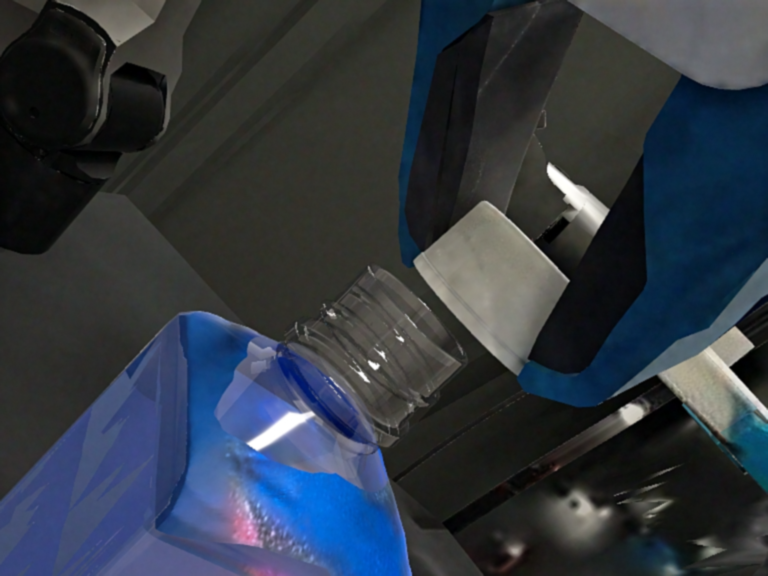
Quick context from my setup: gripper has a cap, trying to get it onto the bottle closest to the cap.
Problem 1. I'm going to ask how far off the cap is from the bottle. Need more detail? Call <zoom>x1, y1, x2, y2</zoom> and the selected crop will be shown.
<zoom>300, 180, 540, 420</zoom>
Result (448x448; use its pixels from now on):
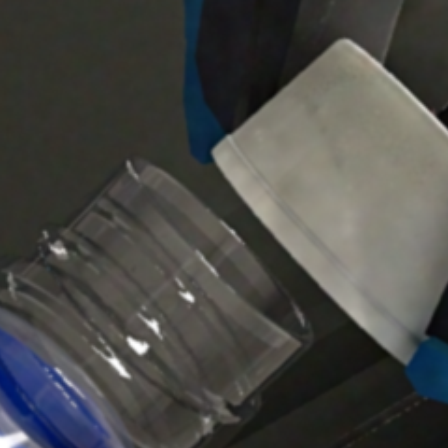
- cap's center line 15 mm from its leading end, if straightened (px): (395, 182)
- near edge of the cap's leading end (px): (307, 273)
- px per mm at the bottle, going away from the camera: 1.3
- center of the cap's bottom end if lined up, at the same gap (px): (255, 212)
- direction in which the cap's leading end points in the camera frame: [-0.71, 0.69, 0.15]
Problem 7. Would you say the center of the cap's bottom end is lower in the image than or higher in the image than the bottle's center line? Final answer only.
lower
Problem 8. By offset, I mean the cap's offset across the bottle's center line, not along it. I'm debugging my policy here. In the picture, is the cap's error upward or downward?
Downward
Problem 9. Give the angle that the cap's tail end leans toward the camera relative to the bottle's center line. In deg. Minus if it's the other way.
-1
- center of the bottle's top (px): (223, 243)
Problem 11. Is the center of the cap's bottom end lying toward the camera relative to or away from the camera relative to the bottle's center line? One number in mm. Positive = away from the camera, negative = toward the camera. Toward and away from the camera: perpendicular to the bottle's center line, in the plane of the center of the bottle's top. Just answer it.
+12.2
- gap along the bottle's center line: 5.8 mm
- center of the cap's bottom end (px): (314, 258)
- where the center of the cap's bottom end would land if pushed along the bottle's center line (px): (284, 287)
